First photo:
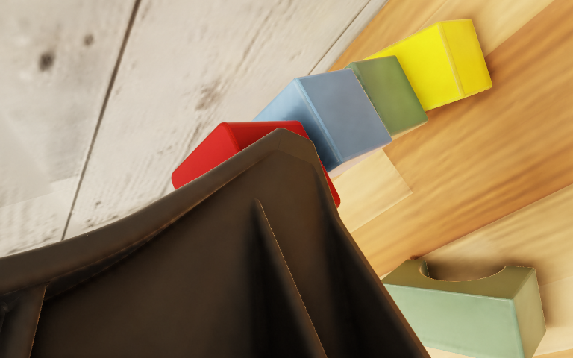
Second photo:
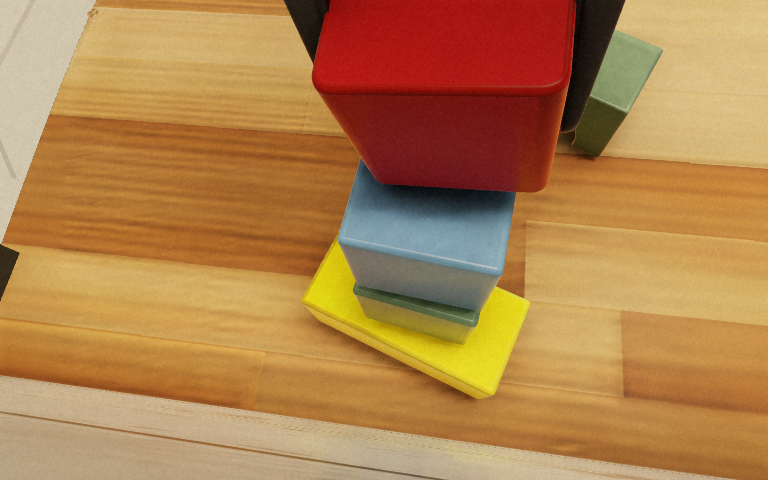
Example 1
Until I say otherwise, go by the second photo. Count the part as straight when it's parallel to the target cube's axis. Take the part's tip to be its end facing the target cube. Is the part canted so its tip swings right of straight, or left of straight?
Right
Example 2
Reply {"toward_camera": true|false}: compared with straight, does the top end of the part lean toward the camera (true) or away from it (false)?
{"toward_camera": true}
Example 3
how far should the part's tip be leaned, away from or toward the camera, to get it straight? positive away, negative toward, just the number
-6°
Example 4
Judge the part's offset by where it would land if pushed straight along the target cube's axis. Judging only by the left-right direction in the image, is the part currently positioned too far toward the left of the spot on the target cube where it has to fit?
No
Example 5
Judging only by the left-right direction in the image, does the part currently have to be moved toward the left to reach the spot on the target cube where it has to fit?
Yes
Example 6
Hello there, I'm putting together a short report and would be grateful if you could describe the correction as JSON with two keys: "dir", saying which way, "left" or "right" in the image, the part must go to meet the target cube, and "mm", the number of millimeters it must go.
{"dir": "left", "mm": 4.0}
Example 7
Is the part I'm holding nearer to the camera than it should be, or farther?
It's farther than it should be.
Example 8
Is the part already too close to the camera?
No
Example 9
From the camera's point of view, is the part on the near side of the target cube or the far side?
The far side.
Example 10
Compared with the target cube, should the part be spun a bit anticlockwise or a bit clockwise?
clockwise
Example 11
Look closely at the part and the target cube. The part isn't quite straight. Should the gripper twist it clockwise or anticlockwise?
clockwise
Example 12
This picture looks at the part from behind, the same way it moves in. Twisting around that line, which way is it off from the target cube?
Counterclockwise.
